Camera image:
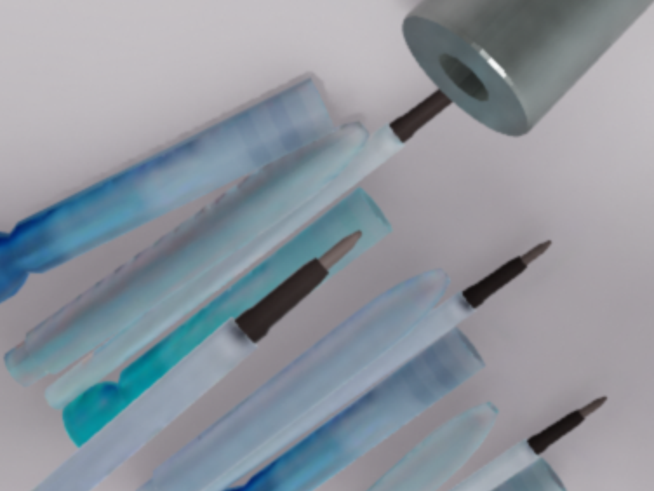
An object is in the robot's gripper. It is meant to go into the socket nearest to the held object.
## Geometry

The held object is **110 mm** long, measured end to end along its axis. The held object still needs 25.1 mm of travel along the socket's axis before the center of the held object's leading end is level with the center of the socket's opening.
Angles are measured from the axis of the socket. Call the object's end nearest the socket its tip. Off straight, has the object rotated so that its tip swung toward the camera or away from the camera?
Toward the camera
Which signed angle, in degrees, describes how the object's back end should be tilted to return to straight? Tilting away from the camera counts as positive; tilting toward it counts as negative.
-7°
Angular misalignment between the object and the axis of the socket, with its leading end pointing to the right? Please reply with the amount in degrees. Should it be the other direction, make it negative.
5
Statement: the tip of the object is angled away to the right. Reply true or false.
true
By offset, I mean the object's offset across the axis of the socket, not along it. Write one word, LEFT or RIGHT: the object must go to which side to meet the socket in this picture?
LEFT
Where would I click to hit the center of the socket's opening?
(463, 77)
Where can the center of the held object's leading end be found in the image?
(361, 231)
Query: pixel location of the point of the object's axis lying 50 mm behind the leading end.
(87, 467)
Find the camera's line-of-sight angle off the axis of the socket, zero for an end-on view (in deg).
72°
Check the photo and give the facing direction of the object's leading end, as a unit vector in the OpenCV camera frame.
[0.75, -0.65, -0.07]
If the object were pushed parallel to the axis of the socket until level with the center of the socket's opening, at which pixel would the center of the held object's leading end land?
(488, 100)
